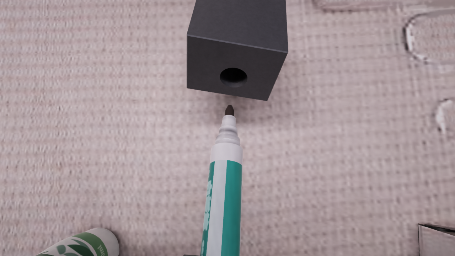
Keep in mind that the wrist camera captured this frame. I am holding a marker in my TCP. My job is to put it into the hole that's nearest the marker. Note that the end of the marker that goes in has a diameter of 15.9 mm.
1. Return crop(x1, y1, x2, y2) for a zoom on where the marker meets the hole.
crop(130, 20, 310, 200)
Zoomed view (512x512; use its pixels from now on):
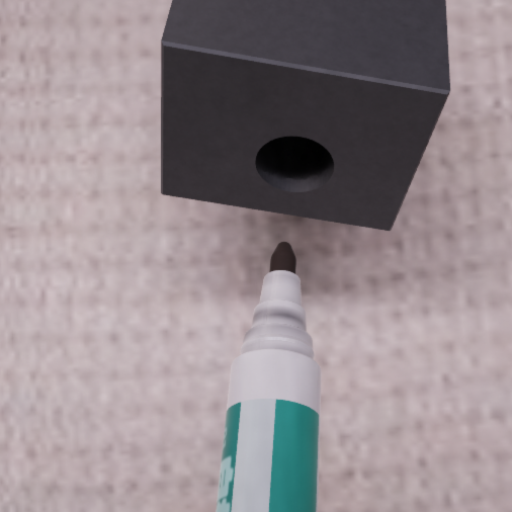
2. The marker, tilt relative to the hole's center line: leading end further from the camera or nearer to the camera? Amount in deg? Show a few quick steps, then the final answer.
If it were straight, the marker would be seen about 52° from end-on
It's seen about 55° from end-on
Its back end leans 55 - 52 = 3° further from the camera, so its leading end points nearer to the camera
=> nearer, 3°
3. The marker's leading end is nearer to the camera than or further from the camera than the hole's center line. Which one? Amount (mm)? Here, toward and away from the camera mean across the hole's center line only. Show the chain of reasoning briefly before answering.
Leading end at (284, 243), hole at (294, 165)
Gap along the axis ≈ 21.2 mm
Pushed straight in, it lands at (293, 163)
Its miss has a component of 2.0 px nearer to the camera
Scale that way ≈ 3.39 px/mm
Offset = 2.0 / 3.39 = 0.6 mm
=> nearer, 0.6 mm
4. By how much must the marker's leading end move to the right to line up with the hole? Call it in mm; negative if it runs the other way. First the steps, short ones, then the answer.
Leading end at (284, 243), hole at (294, 165)
Gap along the axis ≈ 21.2 mm
Pushed straight in, it lands at (293, 163)
Its miss has a component of 1.6 px to the left
Scale that way ≈ 4.8 px/mm
Offset = 1.6 / 4.8 = 0.3 mm
=> 0.3
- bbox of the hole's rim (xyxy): [255, 136, 334, 192]
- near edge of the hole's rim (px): (297, 136)
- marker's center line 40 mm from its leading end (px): (271, 442)
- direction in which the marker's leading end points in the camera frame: [0.06, -0.86, 0.51]
